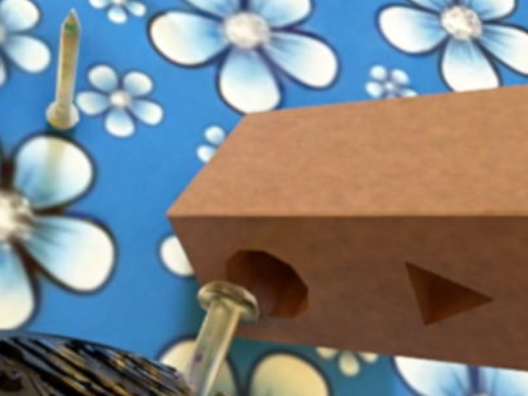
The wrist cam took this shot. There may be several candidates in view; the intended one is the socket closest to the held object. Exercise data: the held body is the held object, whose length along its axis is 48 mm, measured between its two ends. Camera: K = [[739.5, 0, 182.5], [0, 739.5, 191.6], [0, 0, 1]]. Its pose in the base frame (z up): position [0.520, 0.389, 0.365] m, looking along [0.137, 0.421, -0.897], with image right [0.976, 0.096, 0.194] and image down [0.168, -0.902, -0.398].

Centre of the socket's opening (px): (266, 284)
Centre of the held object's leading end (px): (232, 292)
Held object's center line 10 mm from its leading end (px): (214, 339)
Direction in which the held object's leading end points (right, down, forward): [0.36, -0.76, 0.53]
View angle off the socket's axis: 51.9°
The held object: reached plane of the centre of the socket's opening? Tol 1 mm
Yes
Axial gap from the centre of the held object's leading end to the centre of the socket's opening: 0.9 mm
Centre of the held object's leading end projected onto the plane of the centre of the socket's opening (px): (235, 289)
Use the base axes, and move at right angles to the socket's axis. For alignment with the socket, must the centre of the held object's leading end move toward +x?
Yes
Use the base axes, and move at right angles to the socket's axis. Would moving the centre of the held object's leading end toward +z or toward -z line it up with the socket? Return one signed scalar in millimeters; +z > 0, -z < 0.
6.2
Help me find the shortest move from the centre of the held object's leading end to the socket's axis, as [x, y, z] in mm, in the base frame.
[4.1, -0.4, 6.2]
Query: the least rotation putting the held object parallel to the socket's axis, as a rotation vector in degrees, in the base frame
[-9, 2, -10]
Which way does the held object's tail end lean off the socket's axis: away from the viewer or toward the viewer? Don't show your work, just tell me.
Away
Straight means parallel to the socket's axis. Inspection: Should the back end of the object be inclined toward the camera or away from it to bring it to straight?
The back end should be inclined 9.3° toward the camera.
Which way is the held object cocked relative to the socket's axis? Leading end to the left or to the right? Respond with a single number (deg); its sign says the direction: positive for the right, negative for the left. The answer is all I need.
-10.0
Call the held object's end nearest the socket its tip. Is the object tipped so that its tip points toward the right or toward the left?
Its tip points toward the left.
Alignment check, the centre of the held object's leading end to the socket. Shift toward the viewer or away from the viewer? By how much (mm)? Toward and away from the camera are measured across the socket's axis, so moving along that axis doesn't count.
6.0 mm toward
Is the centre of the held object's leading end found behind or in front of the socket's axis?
Behind
